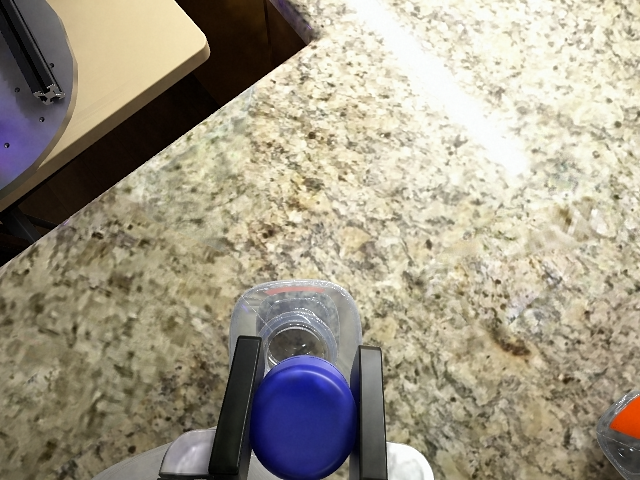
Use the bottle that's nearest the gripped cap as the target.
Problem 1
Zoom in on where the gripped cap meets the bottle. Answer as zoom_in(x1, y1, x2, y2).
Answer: zoom_in(190, 250, 420, 480)
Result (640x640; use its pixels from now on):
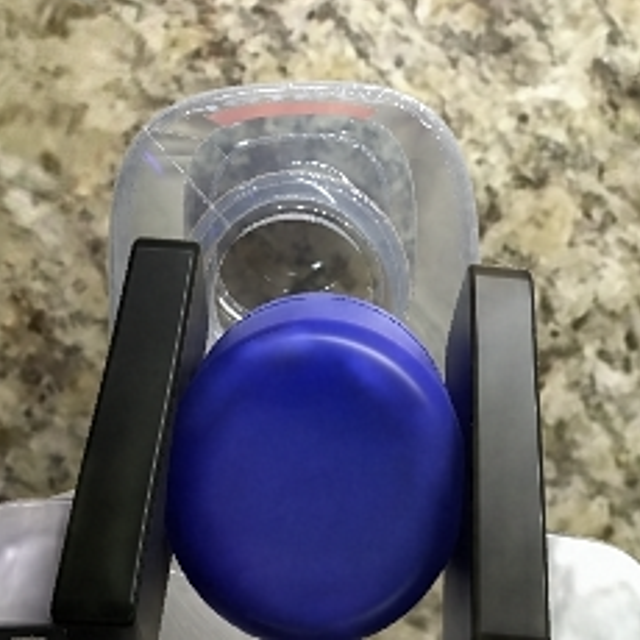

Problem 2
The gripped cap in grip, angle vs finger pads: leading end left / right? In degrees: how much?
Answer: 0°

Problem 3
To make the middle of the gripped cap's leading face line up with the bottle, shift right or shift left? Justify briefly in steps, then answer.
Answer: Leading end at x=317, y=432, bottle at x=291, y=308
Gap along the axis ≈ 7.1 mm
Pushed straight on, it lands at x=317, y=417
Its miss has a component of 26.4 px right
Scale that way ≈ 8.16 px/mm
Offset = 26.4 / 8.16 = 3.2 mm
Answer: left

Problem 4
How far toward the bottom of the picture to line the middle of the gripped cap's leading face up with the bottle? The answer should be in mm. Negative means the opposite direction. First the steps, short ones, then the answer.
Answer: Leading end at x=317, y=432, bottle at x=291, y=308
Gap along the axis ≈ 7.1 mm
Pushed straight on, it lands at x=317, y=417
Its miss has a component of 109.9 px toward the bottom of the picture
Scale that way ≈ 8.52 px/mm
Offset = 109.9 / 8.52 = 12.9 mm
Answer: -12.9

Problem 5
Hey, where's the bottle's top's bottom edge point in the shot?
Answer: x=290, y=417

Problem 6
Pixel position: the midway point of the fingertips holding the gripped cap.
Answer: x=329, y=289

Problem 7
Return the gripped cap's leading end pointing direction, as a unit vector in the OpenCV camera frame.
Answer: [-0.02, 0.17, 0.99]

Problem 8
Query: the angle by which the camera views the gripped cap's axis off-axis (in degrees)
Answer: 13°

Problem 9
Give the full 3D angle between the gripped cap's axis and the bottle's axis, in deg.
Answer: 2°
